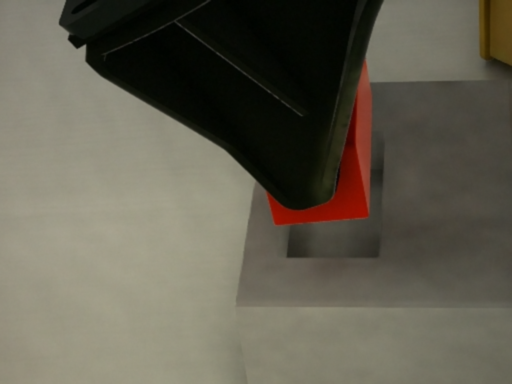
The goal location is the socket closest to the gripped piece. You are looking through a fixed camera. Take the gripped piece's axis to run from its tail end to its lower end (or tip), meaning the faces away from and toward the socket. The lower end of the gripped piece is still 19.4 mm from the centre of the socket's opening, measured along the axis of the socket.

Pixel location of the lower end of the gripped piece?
[325, 159]

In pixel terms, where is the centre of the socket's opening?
[333, 191]

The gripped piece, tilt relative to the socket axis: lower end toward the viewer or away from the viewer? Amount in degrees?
Toward, 1 deg

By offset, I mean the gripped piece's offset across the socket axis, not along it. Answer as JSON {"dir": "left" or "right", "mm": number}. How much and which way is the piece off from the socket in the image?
{"dir": "left", "mm": 1}

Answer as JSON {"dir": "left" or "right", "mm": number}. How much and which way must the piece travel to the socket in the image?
{"dir": "right", "mm": 1}

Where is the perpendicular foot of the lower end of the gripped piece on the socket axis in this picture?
[328, 139]

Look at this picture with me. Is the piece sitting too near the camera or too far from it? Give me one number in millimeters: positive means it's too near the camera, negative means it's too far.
+8 mm

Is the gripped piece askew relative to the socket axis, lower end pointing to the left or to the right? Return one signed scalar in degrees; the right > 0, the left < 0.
5

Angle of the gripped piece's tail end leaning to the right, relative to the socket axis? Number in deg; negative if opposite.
-5

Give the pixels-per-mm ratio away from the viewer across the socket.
2.4

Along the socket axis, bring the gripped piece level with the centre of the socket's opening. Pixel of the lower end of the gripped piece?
[330, 211]
